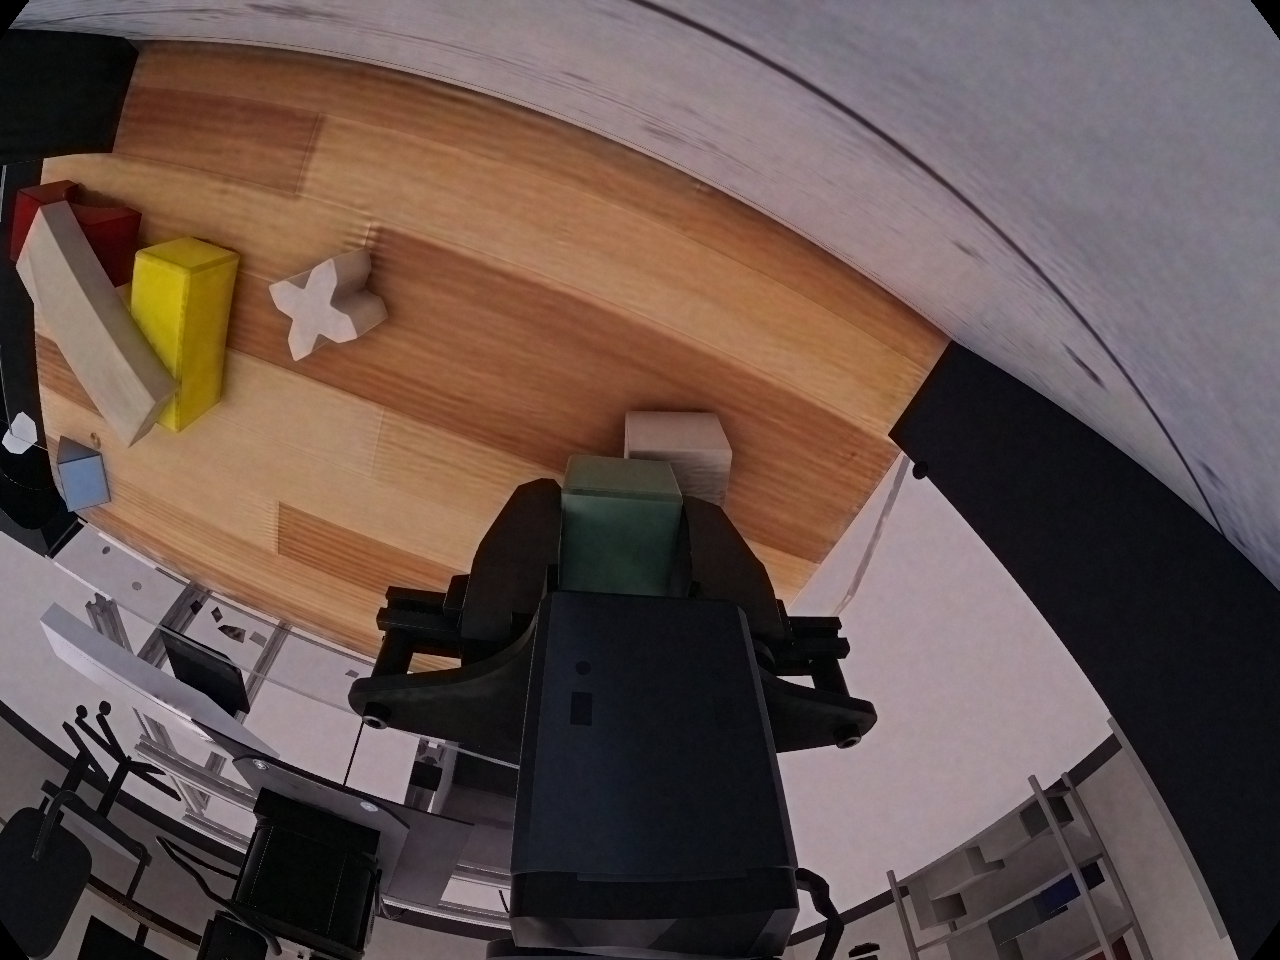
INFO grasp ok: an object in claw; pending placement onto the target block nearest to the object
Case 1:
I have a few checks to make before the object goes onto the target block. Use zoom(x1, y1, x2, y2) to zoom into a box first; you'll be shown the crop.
zoom(430, 270, 860, 700)
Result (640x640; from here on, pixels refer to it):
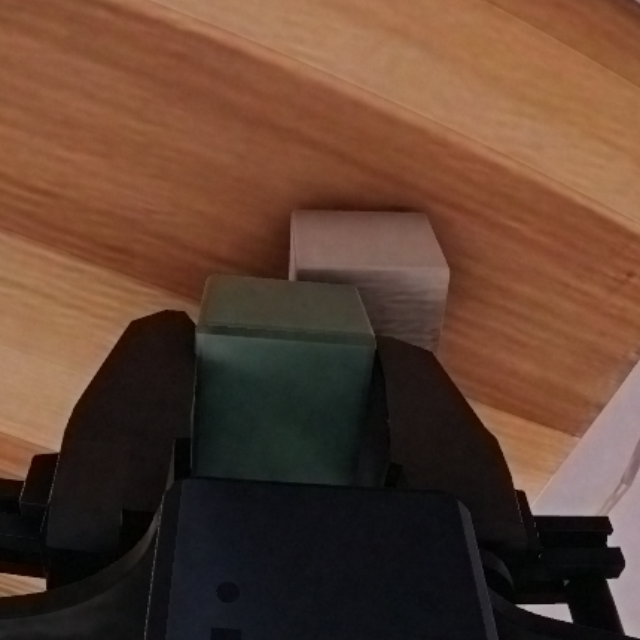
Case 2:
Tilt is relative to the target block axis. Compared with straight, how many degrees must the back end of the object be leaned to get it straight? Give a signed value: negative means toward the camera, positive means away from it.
+11°
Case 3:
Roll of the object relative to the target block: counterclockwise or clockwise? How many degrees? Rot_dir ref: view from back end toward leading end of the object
clockwise, 4°
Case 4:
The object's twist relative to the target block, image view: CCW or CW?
CW
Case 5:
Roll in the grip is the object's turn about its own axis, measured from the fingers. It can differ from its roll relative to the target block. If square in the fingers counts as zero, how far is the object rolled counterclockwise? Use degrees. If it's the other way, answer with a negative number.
1
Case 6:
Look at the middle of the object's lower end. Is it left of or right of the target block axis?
left
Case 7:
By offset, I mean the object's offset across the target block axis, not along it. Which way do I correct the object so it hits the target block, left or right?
right
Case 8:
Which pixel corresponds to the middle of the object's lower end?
[276, 350]
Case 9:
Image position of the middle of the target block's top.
[368, 334]
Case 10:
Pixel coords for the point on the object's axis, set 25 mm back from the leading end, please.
[279, 406]
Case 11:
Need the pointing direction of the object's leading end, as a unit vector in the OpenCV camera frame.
[-0.07, -0.33, 0.94]
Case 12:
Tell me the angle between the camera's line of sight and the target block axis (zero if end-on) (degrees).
33°
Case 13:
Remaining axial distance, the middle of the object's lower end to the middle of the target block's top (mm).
3 mm
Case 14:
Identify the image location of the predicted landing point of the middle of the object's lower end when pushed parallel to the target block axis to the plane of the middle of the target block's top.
[275, 341]
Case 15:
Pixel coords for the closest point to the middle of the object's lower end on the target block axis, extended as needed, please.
[370, 342]
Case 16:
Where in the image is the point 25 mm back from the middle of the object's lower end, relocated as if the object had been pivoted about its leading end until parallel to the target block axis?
[277, 430]
